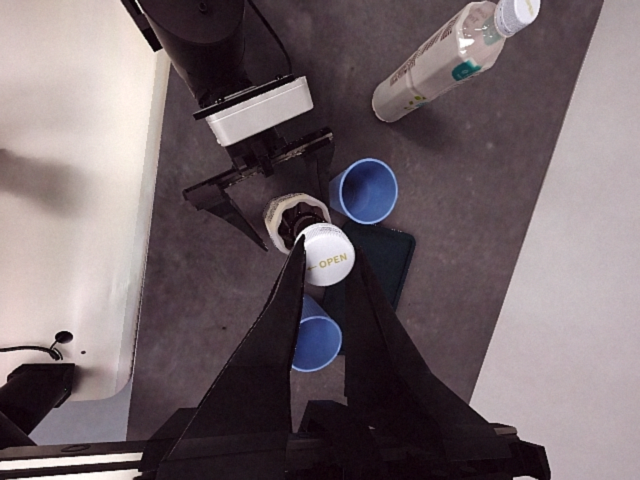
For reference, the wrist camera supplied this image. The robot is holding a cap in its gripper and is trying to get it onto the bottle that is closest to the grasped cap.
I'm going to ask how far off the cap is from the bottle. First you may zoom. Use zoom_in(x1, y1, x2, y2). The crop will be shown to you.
zoom_in(250, 200, 360, 310)
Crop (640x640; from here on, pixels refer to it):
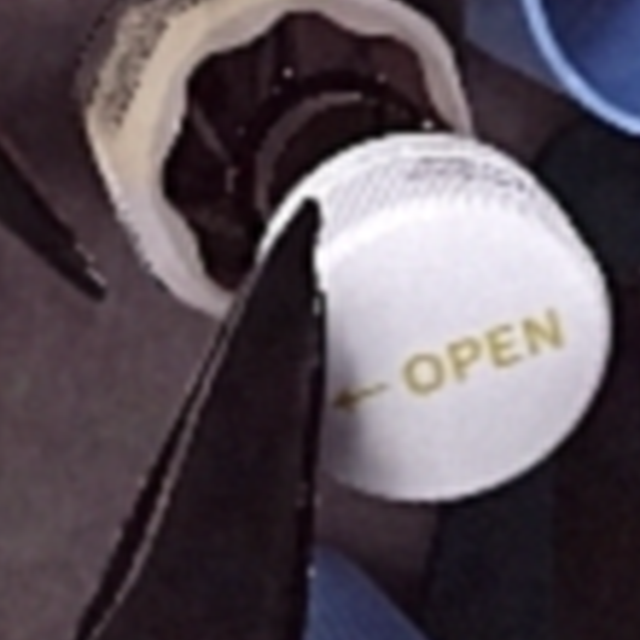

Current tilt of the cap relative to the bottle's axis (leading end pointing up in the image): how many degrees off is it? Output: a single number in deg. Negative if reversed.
14

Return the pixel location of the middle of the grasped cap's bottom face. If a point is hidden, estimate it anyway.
x=412, y=281

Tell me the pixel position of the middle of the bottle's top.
x=361, y=193

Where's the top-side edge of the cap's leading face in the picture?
x=420, y=131

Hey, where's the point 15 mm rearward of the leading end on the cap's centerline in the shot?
x=446, y=360

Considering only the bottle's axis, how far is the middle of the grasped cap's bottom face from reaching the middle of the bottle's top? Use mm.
Unclear at this size: roughly 44 to 62 mm. A closer look would settle it.

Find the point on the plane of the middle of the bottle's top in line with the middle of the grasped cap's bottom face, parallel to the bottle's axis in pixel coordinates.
x=306, y=200
